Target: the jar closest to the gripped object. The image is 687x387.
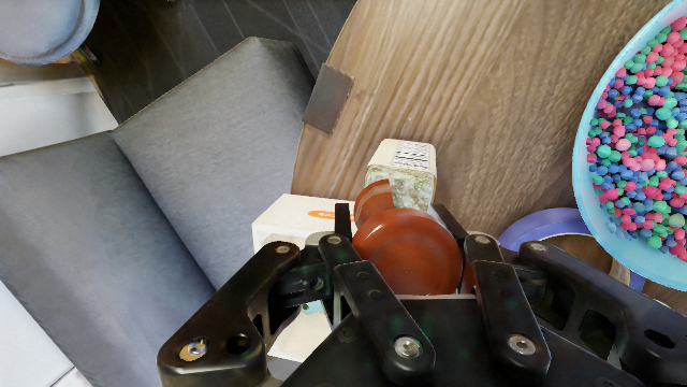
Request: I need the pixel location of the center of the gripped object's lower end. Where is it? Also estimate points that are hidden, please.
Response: (399, 258)

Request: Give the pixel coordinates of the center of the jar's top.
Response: (390, 223)

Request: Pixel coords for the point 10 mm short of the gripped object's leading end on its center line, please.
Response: (404, 269)

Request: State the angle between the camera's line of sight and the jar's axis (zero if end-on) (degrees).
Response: 28°

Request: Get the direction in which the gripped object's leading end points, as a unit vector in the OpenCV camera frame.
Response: [-0.04, -0.24, 0.97]

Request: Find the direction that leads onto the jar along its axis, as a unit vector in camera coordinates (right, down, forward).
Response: [0.23, -0.37, 0.90]

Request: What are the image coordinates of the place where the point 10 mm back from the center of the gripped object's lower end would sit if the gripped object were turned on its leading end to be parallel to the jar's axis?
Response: (397, 272)

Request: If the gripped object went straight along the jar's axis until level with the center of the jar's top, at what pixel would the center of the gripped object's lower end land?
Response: (405, 220)

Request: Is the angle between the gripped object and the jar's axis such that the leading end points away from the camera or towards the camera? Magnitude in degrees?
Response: away, 11°

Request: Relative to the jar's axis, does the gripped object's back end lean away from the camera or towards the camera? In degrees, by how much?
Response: towards, 11°

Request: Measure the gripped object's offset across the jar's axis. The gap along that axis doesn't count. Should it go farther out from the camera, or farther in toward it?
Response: Farther out from the camera, 3.7 mm.

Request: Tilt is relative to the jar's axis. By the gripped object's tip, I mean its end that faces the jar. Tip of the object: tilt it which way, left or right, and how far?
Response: 14° to the right

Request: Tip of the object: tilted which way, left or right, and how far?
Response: 14° to the left
